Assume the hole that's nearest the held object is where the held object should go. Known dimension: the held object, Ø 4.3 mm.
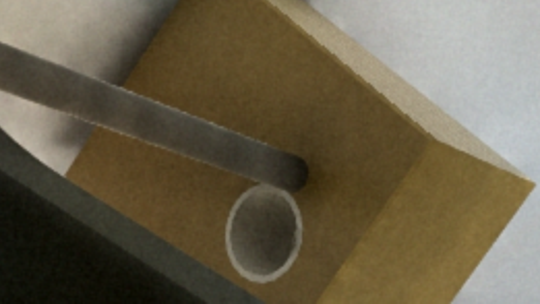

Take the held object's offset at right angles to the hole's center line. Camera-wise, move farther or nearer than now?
Farther
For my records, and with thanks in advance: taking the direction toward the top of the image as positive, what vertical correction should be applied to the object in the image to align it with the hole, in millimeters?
-7.5 mm
